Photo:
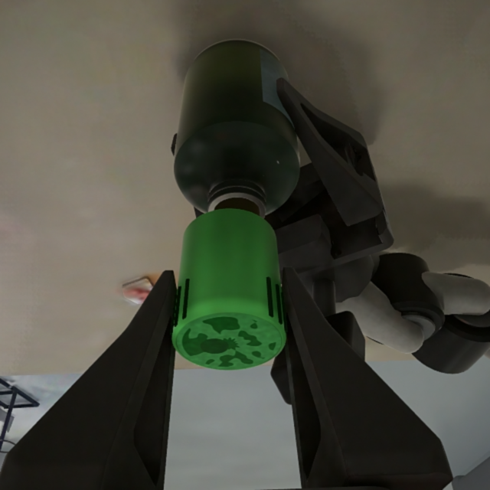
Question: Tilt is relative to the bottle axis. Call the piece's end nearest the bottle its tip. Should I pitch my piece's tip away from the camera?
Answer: No.

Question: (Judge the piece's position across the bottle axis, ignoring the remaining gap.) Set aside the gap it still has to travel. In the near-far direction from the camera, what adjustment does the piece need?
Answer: Move it farther from the camera.

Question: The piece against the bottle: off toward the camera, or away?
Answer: toward the camera

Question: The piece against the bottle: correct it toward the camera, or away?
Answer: away

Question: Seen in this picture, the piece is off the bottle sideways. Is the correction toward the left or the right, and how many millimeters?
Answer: Toward the right, 2.9 mm

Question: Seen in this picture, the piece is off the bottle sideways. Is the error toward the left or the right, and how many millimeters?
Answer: Toward the left, 2.9 mm

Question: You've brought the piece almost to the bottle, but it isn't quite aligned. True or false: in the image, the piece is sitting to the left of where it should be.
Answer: True
